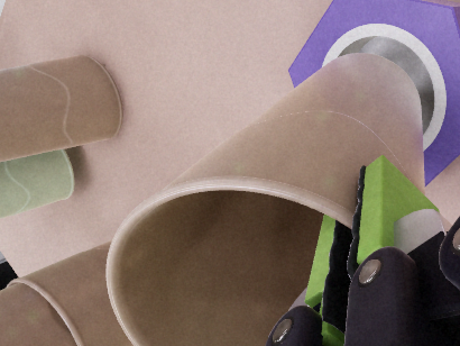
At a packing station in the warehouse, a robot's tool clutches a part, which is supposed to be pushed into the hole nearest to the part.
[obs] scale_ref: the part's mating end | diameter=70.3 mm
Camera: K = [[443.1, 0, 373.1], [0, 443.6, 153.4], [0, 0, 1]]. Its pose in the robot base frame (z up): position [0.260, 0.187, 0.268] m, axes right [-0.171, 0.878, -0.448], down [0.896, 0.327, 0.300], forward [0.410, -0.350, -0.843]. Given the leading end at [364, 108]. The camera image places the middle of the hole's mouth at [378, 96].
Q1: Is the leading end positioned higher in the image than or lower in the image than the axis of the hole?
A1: Lower

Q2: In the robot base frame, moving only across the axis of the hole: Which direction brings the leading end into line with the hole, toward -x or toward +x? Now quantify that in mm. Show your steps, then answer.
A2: Move toward the bottom of the picture ≈ -2.9 mm, along [0.79, 0.62, 0.00]
Move away from the viewer ≈ -5.0 mm, along [0.62, -0.79, 0.00]
x: -2.9 × 0.79 + -5.0 × 0.62 = -5.4 mm
Answer: -x, 5.4 mm

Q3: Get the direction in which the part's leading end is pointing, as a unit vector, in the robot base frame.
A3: [-0.07, -0.32, -0.94]

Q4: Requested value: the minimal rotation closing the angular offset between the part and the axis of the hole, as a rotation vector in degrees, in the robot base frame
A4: [19, -4, 0]

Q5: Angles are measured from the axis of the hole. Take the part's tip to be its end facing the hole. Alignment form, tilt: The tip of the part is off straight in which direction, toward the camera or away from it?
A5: The tip is off straight by 13° away from the camera.

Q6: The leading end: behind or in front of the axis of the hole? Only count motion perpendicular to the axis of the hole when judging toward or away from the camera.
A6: Behind

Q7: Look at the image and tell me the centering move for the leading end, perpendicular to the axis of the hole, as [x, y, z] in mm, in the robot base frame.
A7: [-5.3, 2.2, 0.0]

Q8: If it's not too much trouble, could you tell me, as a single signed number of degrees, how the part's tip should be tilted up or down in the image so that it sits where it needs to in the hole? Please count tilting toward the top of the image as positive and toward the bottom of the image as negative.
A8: -15°

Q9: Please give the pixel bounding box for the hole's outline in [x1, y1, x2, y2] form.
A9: [328, 36, 434, 153]

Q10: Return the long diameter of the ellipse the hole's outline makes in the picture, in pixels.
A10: 119 px

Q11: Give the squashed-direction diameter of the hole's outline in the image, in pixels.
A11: 104 px

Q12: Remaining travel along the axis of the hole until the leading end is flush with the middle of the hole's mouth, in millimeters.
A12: 12.3 mm

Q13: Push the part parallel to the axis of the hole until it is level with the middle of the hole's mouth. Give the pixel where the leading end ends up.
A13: [373, 104]

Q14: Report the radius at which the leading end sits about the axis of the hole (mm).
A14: 5.8 mm

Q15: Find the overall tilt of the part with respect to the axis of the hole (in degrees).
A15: 19°
